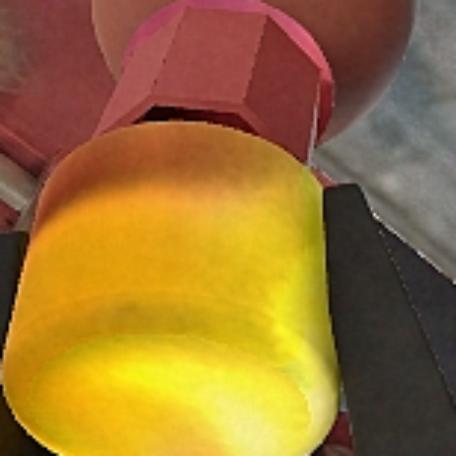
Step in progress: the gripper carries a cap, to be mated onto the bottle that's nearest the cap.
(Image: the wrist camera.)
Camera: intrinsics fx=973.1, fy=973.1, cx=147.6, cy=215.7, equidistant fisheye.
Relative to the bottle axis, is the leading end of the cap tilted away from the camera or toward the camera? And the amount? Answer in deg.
toward, 6°

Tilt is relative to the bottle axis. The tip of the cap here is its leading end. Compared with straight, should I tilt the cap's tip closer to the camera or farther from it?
Farther from the camera.

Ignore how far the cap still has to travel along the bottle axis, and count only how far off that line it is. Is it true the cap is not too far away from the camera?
Yes

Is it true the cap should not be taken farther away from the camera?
No

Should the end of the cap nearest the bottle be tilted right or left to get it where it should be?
right

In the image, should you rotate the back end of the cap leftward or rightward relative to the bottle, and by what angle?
Leftward, 9°
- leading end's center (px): [186, 220]
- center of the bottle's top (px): [196, 189]
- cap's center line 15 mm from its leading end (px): [177, 324]
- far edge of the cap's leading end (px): [159, 303]
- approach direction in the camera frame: [0.22, -0.62, 0.75]
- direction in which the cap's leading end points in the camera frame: [0.10, -0.73, 0.68]
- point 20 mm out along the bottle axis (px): [162, 300]
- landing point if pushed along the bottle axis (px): [200, 174]
